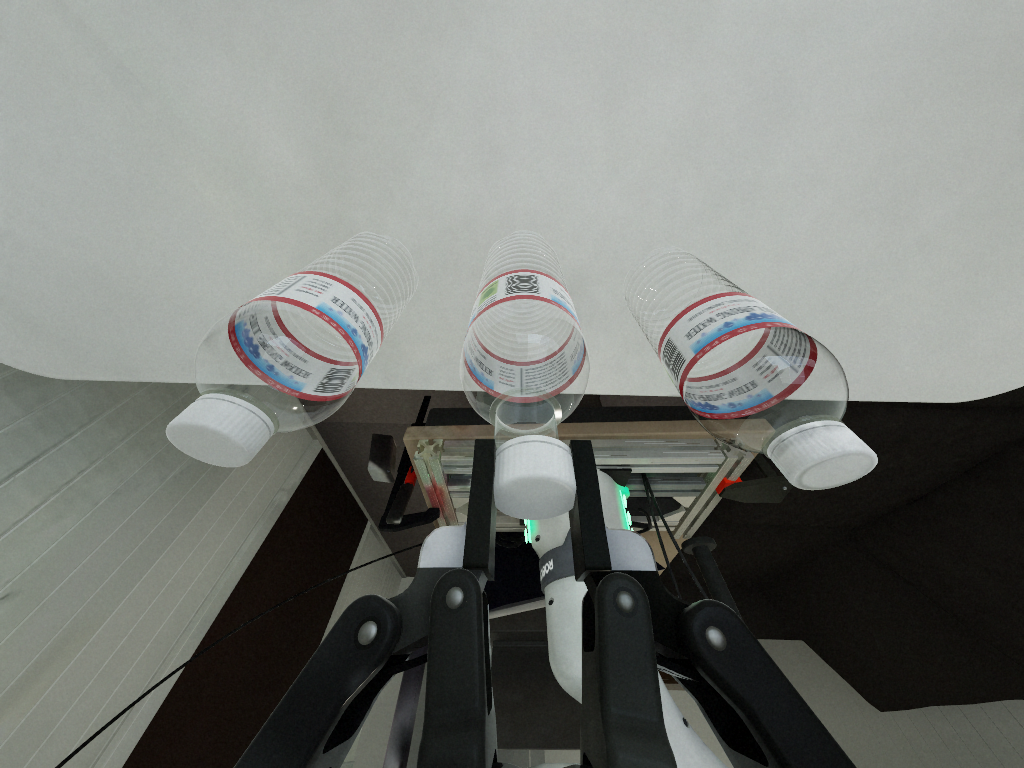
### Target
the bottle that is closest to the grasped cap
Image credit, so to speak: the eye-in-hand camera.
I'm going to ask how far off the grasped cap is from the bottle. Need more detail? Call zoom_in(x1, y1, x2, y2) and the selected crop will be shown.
zoom_in(470, 350, 640, 520)
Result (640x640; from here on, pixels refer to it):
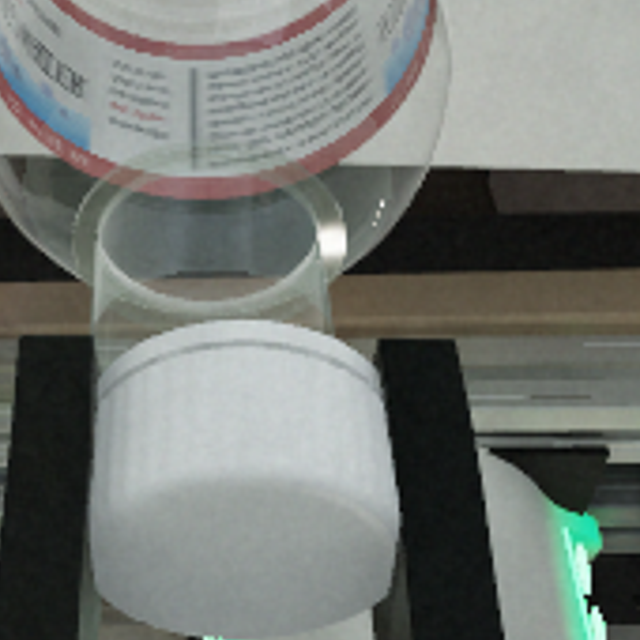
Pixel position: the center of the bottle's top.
(208, 252)
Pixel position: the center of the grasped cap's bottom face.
(238, 420)
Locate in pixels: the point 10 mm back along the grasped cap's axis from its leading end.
(242, 515)
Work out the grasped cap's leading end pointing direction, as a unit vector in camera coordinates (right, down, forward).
[0.02, -0.63, 0.78]
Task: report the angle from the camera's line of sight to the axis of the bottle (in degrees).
47 deg
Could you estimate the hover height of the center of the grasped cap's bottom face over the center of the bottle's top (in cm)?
2.17 cm
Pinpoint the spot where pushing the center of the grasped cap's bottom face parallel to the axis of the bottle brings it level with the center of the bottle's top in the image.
(231, 250)
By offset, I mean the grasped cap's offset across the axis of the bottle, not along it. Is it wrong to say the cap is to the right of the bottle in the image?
No
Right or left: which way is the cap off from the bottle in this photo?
It's off to the right.
